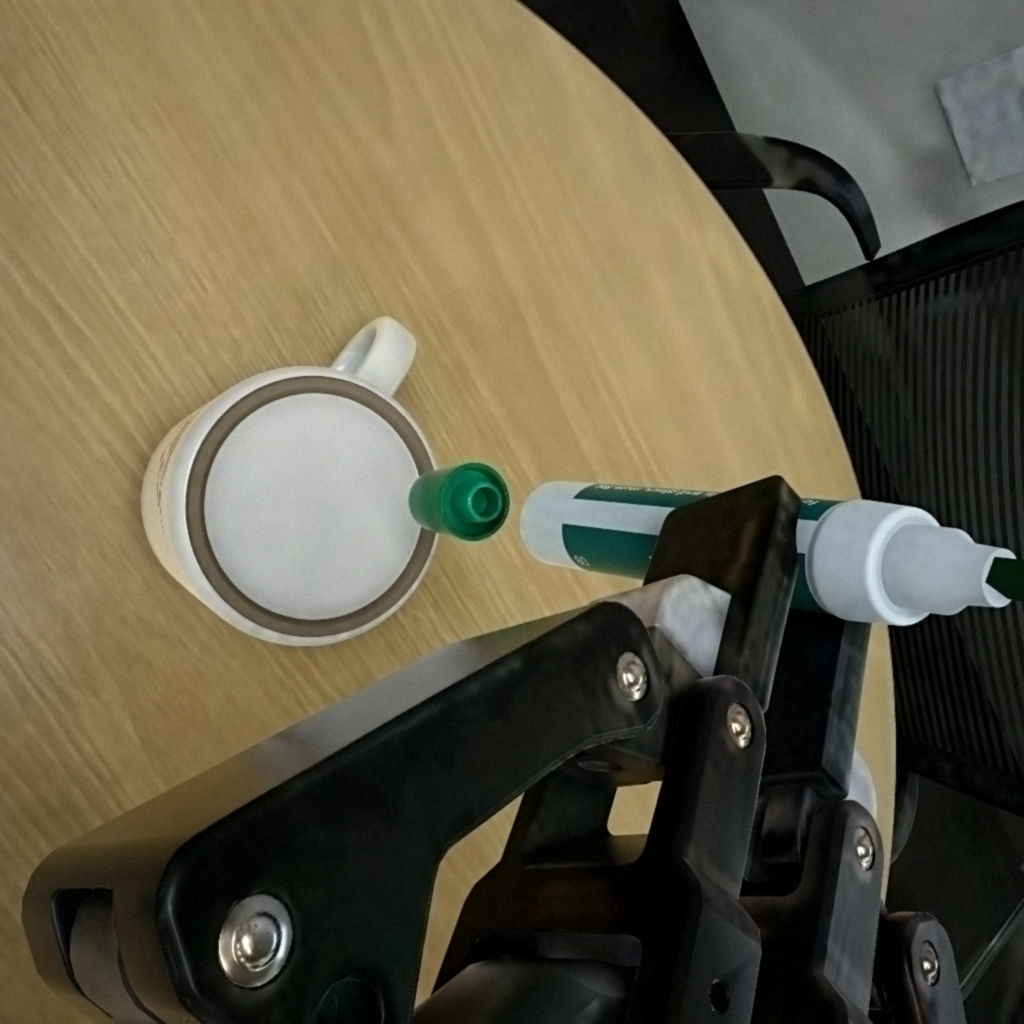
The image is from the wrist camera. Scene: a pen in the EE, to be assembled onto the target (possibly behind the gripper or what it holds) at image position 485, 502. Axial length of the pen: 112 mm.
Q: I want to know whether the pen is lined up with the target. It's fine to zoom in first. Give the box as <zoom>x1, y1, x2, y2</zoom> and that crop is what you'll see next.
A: <zoom>450, 420, 680, 650</zoom>
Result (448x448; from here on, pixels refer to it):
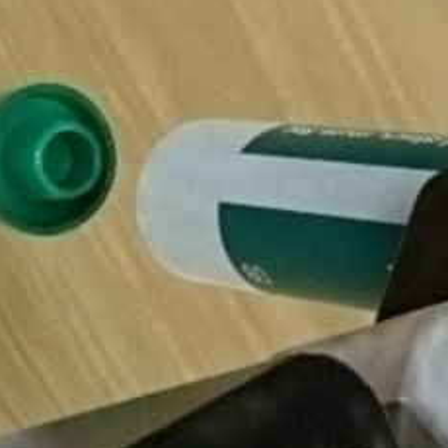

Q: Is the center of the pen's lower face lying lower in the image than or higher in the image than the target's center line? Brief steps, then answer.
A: Leading end at (204, 199), target at (69, 160)
Gap along the axis ≈ 21.2 mm
Pushed straight on, it lands at (112, 193)
Its miss has a component of 31.4 px toward the bottom of the picture
Scale that way ≈ 8.27 px/mm
Offset = 31.4 / 8.27 = 3.8 mm
Answer: Lower

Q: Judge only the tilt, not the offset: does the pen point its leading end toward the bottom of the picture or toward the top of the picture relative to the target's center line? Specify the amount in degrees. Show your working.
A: Leading end at (204, 199)
30 mm back along its center line: (360, 219)
If it were straight, that would be at (364, 210)
The difference has a component of 9.5 px toward the bottom of the picture
At about 10.2 px/mm, that's 9.5 / 10.2 = 0.9 mm
Its back end leans asin(0.9 / 30) = 2° that way, so its leading end points toward the top of the picture
Answer: Up, 2°

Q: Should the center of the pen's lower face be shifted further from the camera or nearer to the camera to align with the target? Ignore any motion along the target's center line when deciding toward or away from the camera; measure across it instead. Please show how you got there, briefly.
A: Leading end at (204, 199), target at (69, 160)
Gap along the axis ≈ 21.2 mm
Pushed straight on, it lands at (112, 193)
Its miss has a component of 45.0 px further from the camera
Scale that way ≈ 7.29 px/mm
Offset = 45.0 / 7.29 = 6.2 mm
Answer: Nearer

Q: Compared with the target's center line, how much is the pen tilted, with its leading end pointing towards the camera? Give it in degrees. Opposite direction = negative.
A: -1
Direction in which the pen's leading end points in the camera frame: [-0.47, -0.05, 0.88]
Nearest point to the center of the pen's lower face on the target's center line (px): (158, 163)
